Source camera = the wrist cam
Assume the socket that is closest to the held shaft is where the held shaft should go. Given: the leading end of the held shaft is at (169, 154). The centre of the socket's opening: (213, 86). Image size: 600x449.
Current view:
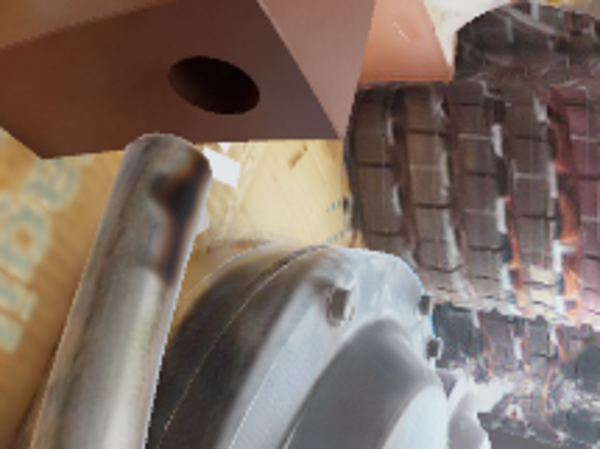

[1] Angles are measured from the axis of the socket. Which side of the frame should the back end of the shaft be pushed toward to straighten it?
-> Left

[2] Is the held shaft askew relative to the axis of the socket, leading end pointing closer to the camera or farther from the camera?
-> farther

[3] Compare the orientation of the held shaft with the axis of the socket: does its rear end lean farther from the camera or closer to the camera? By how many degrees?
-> closer, 10 deg

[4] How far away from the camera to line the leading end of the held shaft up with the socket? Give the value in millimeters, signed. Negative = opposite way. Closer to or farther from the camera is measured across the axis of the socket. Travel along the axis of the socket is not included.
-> 0.5

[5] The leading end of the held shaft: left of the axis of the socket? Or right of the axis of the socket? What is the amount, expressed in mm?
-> left, 2.6 mm

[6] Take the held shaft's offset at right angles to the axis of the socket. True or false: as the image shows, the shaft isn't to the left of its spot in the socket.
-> False
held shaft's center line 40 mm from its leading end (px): (108, 393)
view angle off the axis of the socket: 54 deg
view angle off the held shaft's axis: 51 deg
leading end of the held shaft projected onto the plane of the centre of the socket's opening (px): (198, 79)
